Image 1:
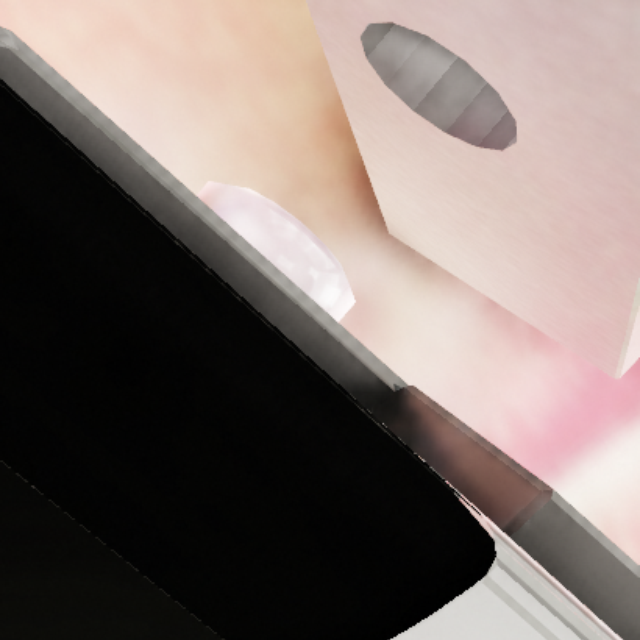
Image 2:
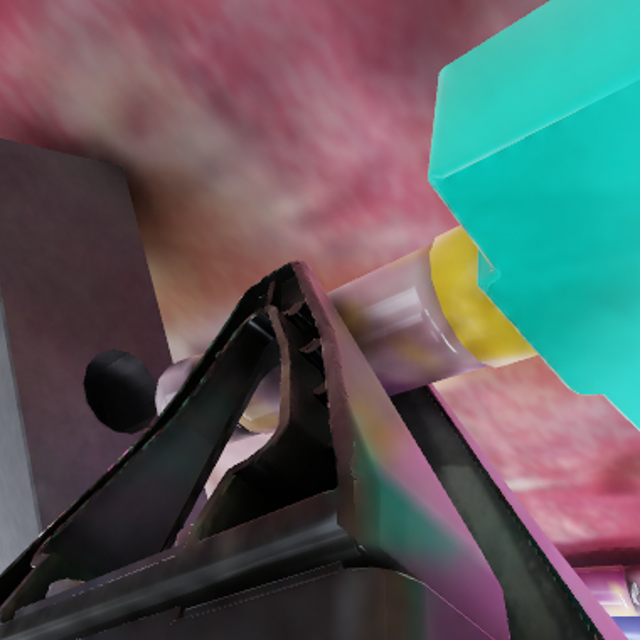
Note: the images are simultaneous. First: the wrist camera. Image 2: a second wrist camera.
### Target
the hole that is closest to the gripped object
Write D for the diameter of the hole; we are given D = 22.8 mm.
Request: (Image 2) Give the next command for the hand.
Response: Tilt the gripped object's back end 3.0° toward the top of the picture and 2.1° away from the viewer, pivoting on its leading end. Move the gripped object 1.1 cm toward the top of the picture and 0.7 cm away from the viewer. Then guide it straight in.
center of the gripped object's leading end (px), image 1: [288, 233]
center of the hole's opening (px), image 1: [436, 88]
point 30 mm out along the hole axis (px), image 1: [270, 286]
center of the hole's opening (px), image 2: [122, 390]
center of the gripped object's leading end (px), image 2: [189, 408]
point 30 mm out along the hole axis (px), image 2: [196, 347]
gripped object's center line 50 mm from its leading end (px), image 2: [375, 336]
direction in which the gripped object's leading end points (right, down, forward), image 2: [-0.66, 0.35, 0.66]
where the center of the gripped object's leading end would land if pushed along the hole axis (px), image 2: [123, 440]
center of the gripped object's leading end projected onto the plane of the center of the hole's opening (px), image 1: [448, 40]
